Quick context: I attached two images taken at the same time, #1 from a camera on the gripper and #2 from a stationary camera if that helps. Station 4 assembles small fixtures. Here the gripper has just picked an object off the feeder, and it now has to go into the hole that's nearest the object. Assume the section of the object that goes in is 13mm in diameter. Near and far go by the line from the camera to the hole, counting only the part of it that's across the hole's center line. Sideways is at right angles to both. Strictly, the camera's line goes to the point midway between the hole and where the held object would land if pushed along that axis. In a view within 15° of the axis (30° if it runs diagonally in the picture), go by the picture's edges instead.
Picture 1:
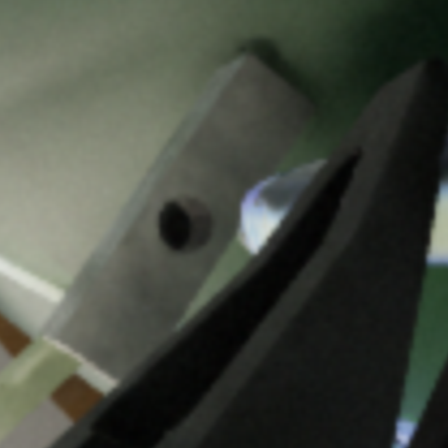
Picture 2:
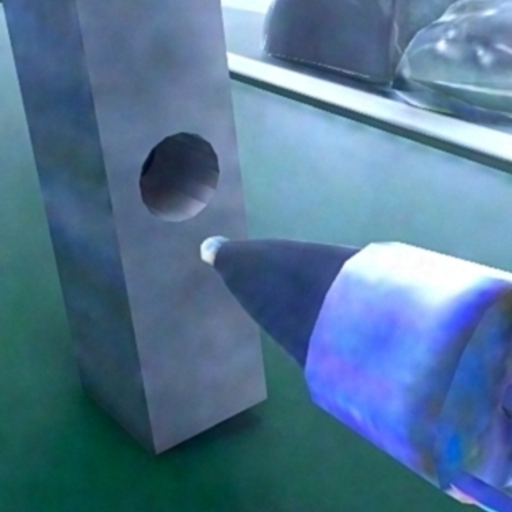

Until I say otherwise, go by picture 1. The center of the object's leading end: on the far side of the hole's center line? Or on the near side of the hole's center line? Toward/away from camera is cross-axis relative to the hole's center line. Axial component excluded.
Far side

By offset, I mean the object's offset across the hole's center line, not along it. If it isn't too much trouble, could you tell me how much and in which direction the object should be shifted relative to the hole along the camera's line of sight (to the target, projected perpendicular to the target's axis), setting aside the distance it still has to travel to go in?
7.9 mm toward the camera

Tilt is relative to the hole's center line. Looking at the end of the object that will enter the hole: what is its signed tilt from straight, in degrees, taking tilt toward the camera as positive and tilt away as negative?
-2°

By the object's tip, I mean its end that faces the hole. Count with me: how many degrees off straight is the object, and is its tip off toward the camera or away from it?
2 degrees, away from the camera.

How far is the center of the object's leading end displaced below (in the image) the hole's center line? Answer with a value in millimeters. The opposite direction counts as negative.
3.7

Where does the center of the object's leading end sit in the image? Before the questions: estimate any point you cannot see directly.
(243, 232)

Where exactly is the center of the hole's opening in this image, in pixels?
(185, 224)

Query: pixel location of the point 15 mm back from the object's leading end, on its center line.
(263, 230)

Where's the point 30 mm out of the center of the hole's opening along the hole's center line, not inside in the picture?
(222, 219)

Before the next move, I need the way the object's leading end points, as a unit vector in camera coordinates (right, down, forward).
[-0.43, 0.20, 0.88]

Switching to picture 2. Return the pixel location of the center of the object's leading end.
(207, 247)

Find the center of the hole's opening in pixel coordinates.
(180, 177)

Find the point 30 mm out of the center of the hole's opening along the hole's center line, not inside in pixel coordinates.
(298, 232)

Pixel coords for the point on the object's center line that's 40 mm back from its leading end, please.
(425, 353)

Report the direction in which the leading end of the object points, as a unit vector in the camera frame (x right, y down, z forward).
[-0.61, -0.23, 0.76]

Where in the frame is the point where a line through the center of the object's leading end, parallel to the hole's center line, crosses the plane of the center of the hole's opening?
(136, 208)

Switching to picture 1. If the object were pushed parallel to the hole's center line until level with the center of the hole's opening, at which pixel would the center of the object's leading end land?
(217, 235)

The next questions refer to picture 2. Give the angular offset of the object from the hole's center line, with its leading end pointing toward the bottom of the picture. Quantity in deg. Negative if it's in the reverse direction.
2

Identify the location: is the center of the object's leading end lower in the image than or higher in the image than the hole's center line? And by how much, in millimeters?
Lower, 7.3 mm

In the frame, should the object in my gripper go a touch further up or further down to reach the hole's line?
up
